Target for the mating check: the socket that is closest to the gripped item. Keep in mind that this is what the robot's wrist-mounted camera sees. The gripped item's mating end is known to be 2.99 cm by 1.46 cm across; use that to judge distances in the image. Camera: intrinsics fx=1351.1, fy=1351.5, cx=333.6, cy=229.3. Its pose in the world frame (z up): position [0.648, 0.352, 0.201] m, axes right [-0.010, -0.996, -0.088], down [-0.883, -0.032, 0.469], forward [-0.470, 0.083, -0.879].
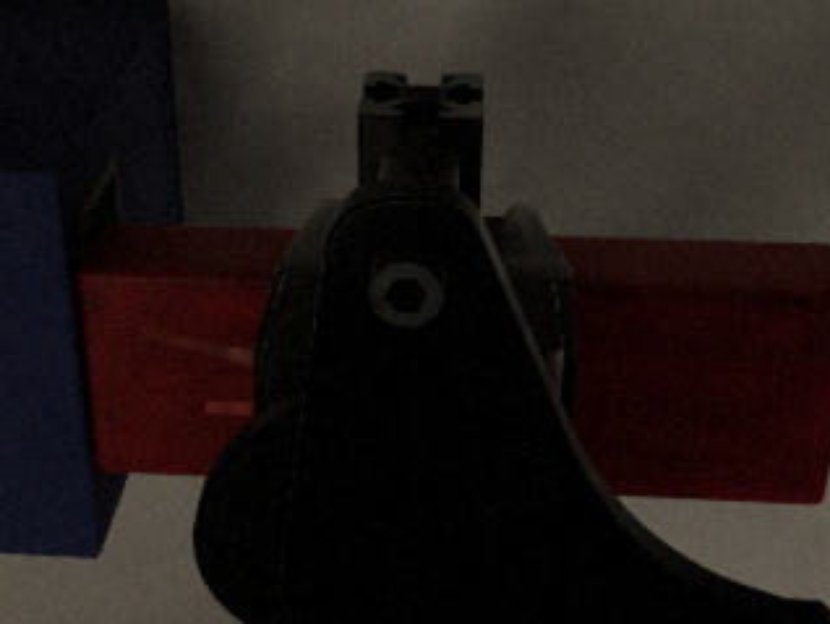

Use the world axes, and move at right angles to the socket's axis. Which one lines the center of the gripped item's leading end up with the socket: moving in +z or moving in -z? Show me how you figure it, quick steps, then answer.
Move down in the image ≈ -5.1 mm, along [-0.84, 0.00, 0.54]
Move away from the camera ≈ 7.7 mm, along [-0.54, 0.00, -0.84]
z: -5.1 × 0.54 + 7.7 × -0.84 = -9.2 mm
So: -z
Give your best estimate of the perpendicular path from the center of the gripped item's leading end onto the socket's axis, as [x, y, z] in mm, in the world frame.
[0.1, 0.0, -9.3]
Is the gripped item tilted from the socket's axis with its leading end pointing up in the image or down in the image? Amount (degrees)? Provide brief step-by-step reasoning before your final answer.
Leading end at [98, 346]
50 mm back along its center line: [490, 367]
If it were straight, that would be at [490, 362]
The difference has a component of 5.5 px down in the image
At about 8.03 px/mm, that's 5.5 / 8.03 = 0.7 mm
Its tail end leans asin(0.7 / 50) = 1° that way, so its leading end points up in the image
So: 1 degree up
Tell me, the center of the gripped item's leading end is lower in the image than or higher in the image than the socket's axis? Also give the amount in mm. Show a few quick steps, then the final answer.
Leading end at [98, 346], socket at [110, 308]
Gap along the axis ≈ 0.7 mm
Pushed straight in, it lands at [93, 346]
Its miss has a component of 38.9 px down in the image
Scale that way ≈ 7.65 px/mm
Offset = 38.9 / 7.65 = 5.1 mm
So: 5.1 mm lower
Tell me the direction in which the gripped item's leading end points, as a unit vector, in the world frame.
[0.02, 1.00, 0.00]
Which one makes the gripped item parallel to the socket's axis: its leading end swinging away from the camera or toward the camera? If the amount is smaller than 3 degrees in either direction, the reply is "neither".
neither
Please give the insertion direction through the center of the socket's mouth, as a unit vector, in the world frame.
[0.00, 1.00, 0.00]
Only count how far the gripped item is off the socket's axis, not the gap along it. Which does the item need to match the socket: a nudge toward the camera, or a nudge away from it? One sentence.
It needs a nudge away from the camera.
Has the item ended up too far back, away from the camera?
No
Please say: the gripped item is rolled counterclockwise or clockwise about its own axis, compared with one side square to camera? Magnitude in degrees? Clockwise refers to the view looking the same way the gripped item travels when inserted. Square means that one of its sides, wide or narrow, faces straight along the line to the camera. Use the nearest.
31 degrees counterclockwise
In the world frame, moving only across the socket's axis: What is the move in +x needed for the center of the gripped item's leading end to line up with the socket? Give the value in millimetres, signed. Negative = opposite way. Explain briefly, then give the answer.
Move down in the image ≈ -5.1 mm, along [-0.84, 0.00, 0.54]
Move away from the camera ≈ 7.7 mm, along [-0.54, 0.00, -0.84]
x: -5.1 × -0.84 + 7.7 × -0.54 = 0.1 mm
So: +0.1
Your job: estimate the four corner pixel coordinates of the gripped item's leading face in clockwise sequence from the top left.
[104, 219], [118, 411], [91, 473], [75, 270]
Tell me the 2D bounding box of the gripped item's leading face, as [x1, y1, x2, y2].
[75, 219, 118, 473]
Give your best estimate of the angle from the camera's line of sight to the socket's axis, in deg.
76
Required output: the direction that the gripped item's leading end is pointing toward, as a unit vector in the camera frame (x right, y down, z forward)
[-1.00, -0.05, 0.08]
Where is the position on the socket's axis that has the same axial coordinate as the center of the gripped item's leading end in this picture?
[114, 308]
